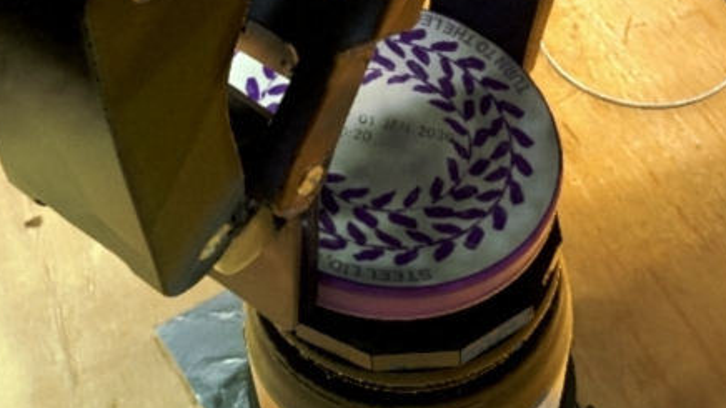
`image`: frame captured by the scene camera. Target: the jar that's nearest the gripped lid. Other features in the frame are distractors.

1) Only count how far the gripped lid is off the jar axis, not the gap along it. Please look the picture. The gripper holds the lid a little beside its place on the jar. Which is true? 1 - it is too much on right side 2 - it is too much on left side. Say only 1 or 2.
2
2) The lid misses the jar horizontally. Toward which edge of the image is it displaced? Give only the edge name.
left
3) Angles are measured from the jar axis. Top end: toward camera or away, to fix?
away
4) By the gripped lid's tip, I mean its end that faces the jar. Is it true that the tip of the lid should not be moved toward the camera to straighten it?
No
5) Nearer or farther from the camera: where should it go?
nearer
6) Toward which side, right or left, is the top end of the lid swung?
right
